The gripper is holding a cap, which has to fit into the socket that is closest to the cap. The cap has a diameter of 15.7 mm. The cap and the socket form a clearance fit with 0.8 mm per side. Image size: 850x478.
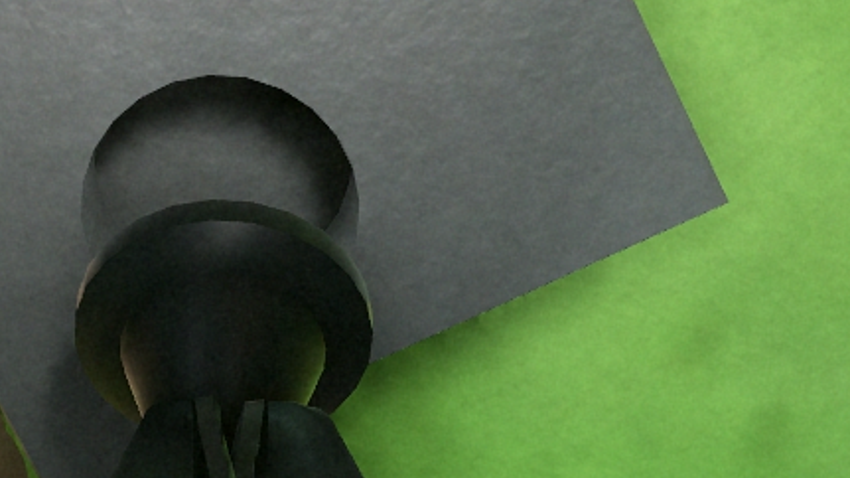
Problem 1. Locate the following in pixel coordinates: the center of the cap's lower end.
[224, 303]

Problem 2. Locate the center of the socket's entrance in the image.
[219, 209]

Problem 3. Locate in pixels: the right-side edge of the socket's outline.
[359, 217]

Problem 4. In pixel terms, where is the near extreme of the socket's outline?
[226, 74]

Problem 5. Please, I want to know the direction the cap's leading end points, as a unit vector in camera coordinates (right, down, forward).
[0.04, -0.51, 0.86]

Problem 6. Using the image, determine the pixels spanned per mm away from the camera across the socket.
15.2

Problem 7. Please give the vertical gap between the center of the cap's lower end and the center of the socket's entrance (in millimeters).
17 mm

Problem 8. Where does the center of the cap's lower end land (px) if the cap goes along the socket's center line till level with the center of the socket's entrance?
[229, 198]

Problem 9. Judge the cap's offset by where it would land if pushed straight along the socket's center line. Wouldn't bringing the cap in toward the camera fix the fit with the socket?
No

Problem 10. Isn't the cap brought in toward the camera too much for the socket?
Yes

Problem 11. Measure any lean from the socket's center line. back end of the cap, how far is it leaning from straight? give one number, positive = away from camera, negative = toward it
+19°

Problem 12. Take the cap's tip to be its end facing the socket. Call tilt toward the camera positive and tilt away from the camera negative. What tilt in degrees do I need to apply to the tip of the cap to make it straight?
-19°
